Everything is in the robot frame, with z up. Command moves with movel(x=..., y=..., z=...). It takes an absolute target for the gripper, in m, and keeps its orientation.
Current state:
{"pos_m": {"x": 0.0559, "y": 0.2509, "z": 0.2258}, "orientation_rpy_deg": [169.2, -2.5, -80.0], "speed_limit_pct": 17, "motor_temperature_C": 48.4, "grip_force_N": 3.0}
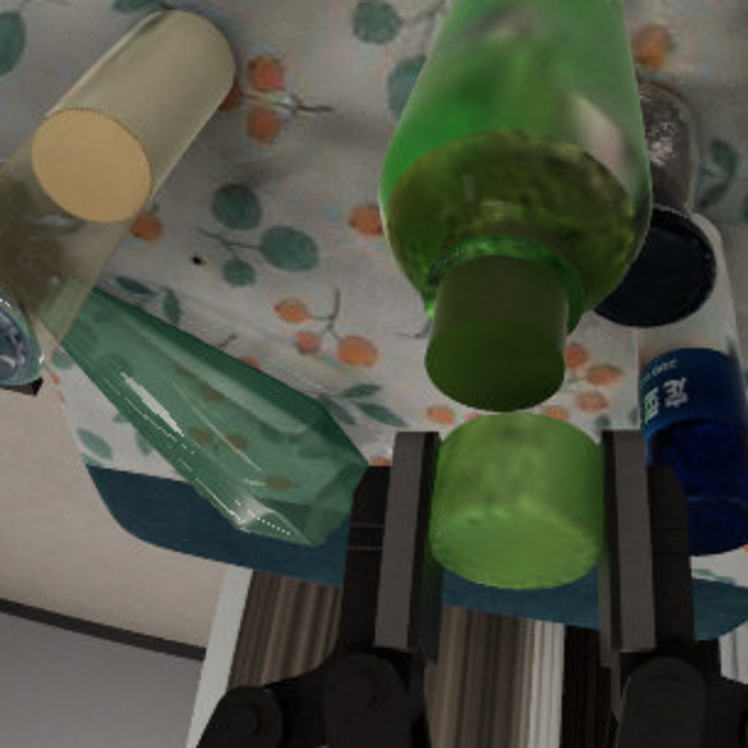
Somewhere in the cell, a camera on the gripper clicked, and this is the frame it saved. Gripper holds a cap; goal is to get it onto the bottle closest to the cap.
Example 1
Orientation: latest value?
[169.2, -2.5, -80.0]

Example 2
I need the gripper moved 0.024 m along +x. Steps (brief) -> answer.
Now at {"x": 0.0559, "y": 0.2509, "z": 0.2258}
Move by {"x": 0.0240, "y": 0.0000, "z": 0.0000}
x: 0.0559 + 0.0240 = 0.0799
y: 0.2509 + 0.0000 = 0.2509
z: 0.2258 + 0.0000 = 0.2258
=> movel(x=0.0799, y=0.2509, z=0.2258)
